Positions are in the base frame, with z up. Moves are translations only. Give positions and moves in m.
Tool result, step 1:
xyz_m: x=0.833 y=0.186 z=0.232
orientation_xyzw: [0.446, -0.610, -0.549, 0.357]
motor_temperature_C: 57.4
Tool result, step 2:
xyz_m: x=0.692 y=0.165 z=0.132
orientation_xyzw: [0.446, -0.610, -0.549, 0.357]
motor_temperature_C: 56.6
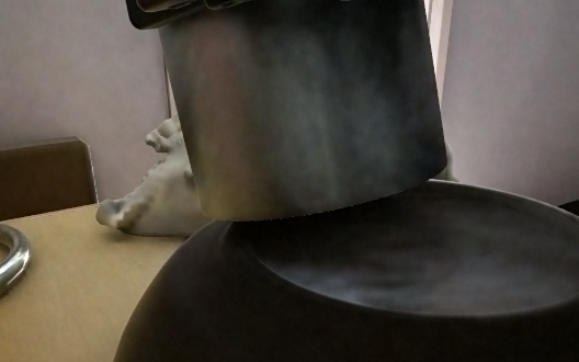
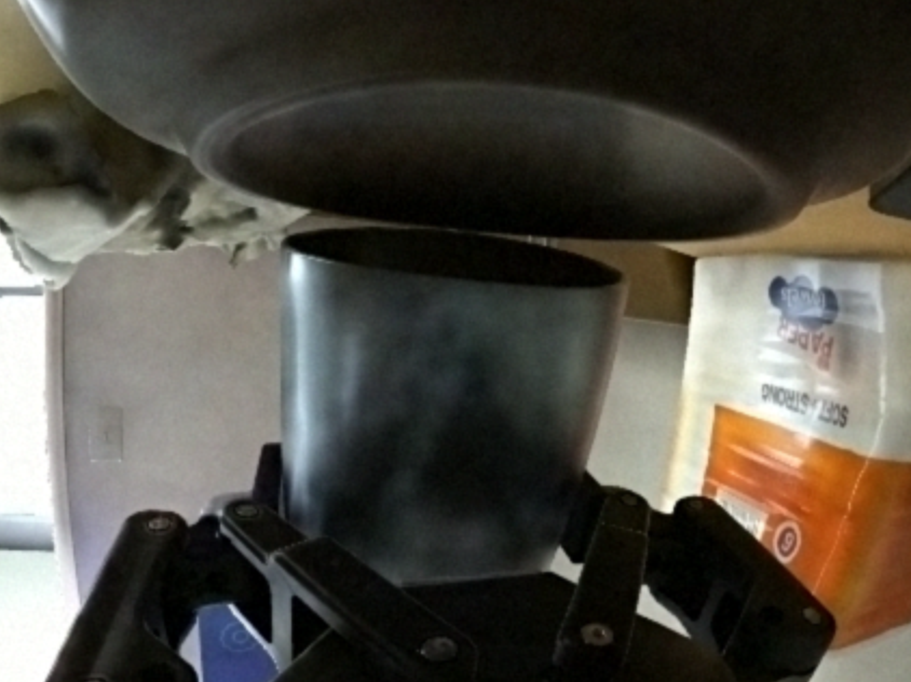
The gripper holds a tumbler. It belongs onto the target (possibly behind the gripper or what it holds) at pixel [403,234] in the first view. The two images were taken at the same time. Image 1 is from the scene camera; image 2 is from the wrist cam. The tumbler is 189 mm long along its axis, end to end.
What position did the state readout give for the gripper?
x=0.692 y=0.165 z=0.132
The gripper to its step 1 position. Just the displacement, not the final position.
x=0.141 y=0.021 z=0.100
